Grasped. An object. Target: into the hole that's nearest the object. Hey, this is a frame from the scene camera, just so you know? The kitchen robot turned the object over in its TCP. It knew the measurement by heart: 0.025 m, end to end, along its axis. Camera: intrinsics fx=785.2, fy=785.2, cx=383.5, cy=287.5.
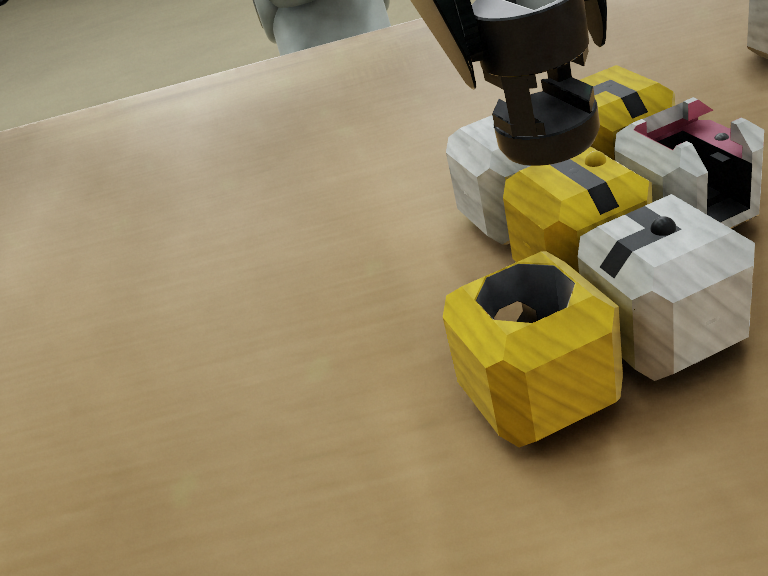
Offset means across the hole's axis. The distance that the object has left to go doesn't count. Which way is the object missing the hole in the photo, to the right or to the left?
It's missing it to the right.
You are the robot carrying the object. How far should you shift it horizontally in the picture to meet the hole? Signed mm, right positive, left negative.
-8 mm
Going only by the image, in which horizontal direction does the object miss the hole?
Rightward
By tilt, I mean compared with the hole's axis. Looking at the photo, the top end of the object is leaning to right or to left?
left
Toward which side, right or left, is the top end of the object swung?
left
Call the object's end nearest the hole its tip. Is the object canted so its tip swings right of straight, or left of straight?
Right
